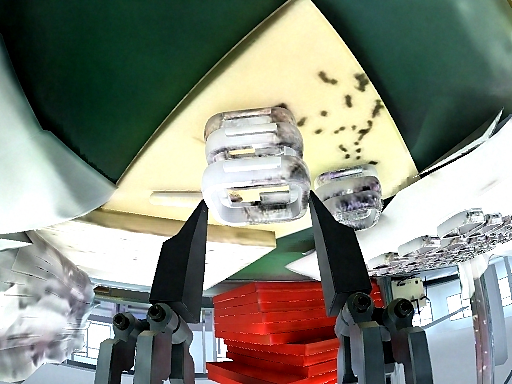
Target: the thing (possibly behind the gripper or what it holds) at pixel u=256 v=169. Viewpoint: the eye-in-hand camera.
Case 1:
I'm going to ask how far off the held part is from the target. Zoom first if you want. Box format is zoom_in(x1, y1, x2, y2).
zoom_in(130, 80, 340, 290)
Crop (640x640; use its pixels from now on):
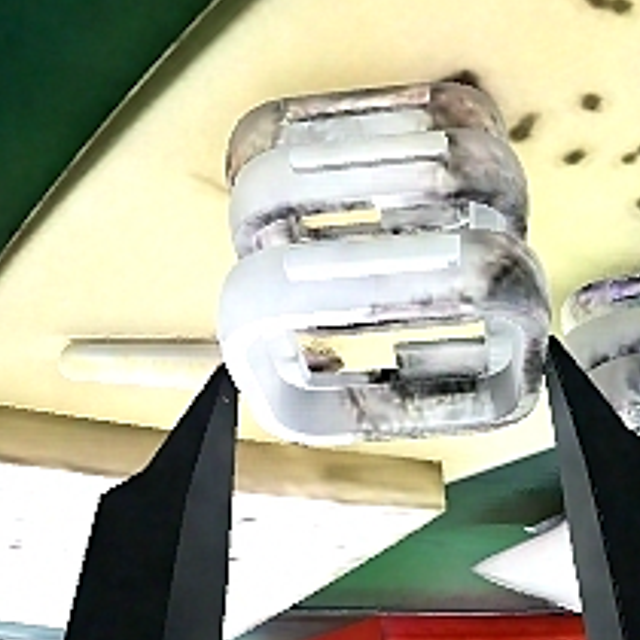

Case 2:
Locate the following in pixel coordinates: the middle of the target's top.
(385, 272)

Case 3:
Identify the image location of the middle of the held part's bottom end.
(388, 321)

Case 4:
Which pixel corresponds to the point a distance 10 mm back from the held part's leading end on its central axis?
(390, 374)

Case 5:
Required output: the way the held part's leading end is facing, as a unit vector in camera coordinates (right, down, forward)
[-0.03, -0.84, 0.54]

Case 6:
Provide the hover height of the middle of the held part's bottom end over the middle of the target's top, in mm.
10 mm

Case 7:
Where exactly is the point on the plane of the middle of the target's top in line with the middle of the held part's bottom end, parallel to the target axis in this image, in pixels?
(385, 269)

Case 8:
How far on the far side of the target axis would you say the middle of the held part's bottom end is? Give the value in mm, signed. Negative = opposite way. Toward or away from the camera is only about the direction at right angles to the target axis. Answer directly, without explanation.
-1

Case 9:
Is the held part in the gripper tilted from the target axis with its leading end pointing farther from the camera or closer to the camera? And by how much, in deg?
farther, 3°
